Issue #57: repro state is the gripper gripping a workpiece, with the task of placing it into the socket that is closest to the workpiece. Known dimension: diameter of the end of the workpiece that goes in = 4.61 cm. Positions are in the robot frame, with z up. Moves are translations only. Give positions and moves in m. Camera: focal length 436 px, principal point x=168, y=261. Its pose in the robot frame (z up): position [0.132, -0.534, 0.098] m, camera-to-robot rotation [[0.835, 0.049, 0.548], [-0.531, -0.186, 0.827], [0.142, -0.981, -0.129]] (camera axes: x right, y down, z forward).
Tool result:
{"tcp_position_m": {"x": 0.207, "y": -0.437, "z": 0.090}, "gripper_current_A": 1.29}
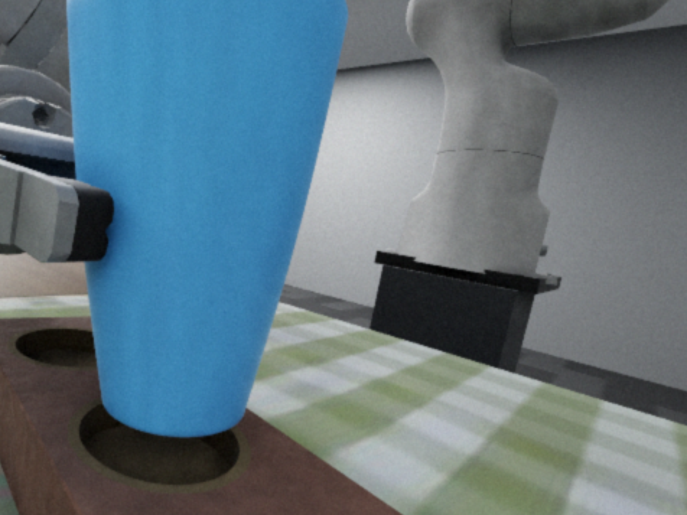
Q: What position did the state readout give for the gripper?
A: {"x": 0.207, "y": -0.437, "z": 0.090}
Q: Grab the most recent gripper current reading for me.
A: 1.29 A
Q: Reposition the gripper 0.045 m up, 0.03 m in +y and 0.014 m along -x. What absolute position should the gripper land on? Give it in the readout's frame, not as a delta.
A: {"x": 0.193, "y": -0.407, "z": 0.135}
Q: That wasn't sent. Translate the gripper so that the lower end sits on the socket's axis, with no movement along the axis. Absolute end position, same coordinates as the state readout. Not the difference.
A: {"x": 0.202, "y": -0.439, "z": 0.090}
